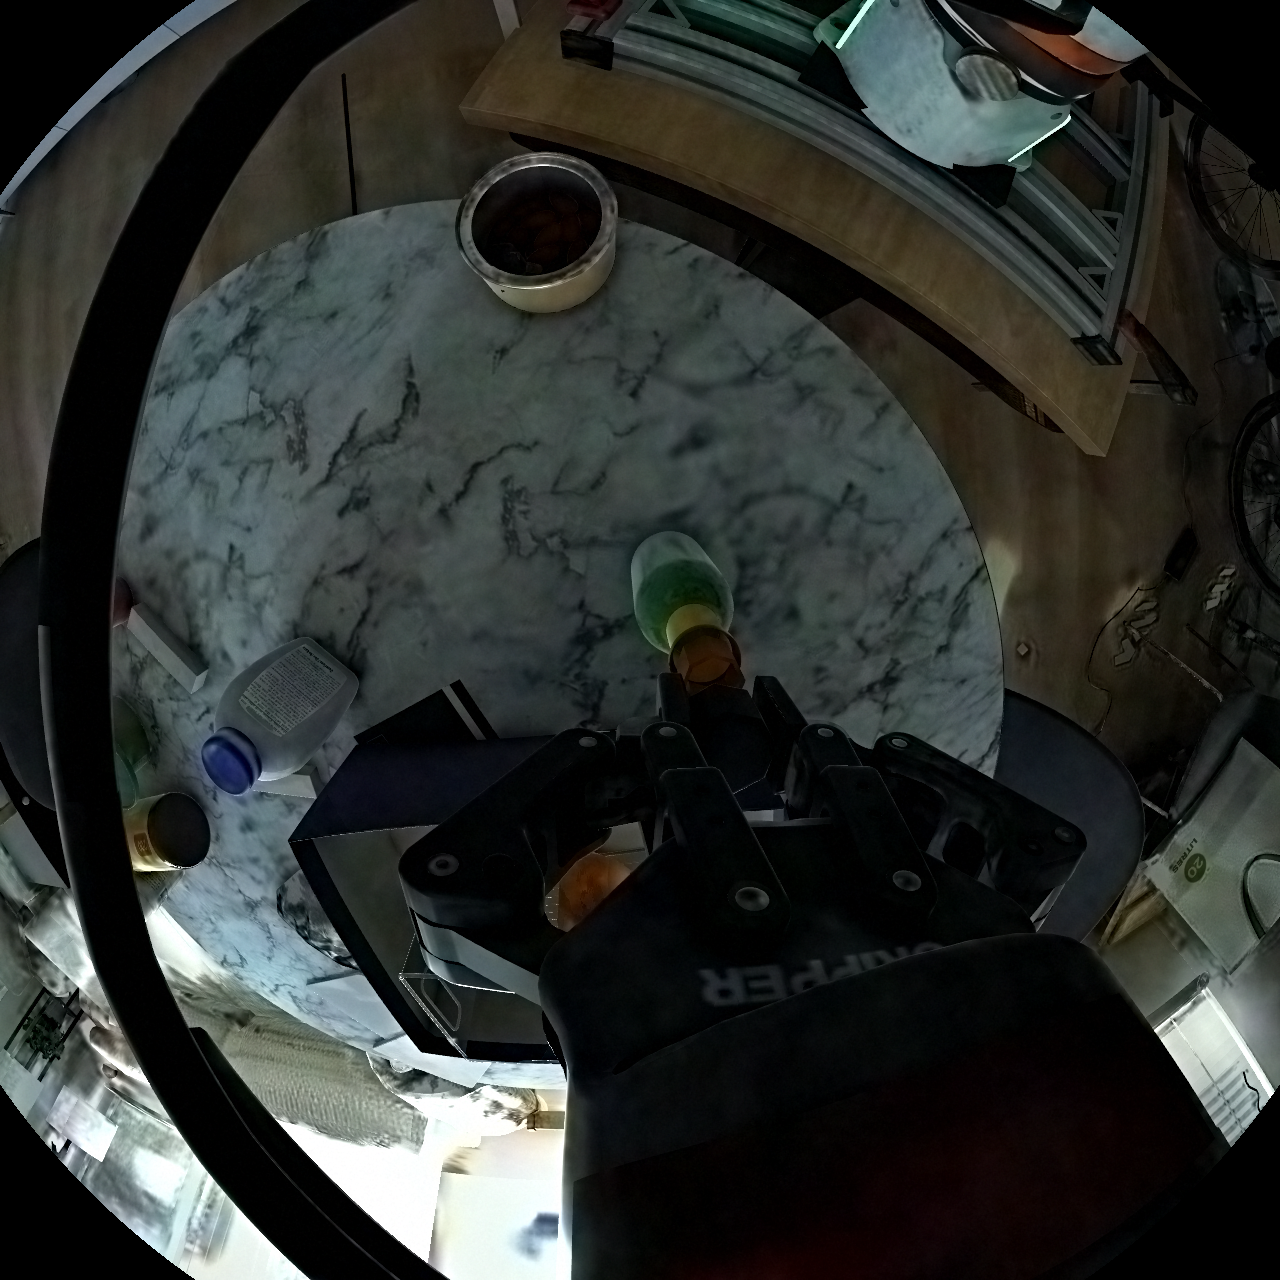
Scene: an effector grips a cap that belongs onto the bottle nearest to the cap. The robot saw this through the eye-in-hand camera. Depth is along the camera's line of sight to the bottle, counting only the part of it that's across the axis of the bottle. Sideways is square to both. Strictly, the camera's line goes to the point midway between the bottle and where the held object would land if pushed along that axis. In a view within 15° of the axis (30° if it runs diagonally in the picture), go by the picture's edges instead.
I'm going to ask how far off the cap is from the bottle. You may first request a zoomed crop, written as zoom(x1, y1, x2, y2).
zoom(610, 640, 790, 820)
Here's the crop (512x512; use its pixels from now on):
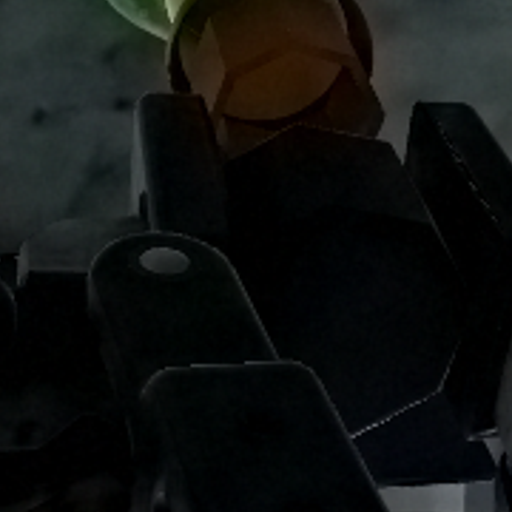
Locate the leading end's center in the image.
[306, 229]
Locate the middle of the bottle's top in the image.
[295, 125]
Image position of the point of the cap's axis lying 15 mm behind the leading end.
[330, 300]
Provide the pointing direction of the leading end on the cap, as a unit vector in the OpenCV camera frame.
[-0.04, -0.34, 0.94]
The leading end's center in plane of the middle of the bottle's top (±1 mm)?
No
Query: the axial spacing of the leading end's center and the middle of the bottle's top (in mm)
19.2
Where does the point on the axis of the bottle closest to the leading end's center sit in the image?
[324, 201]
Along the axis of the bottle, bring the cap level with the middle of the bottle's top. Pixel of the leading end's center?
[279, 151]
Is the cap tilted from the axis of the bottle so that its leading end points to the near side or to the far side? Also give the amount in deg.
1° to the far side
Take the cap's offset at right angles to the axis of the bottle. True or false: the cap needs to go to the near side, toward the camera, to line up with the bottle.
True
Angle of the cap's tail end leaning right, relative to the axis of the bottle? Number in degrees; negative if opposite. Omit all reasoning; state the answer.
0
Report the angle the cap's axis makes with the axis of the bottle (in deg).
1
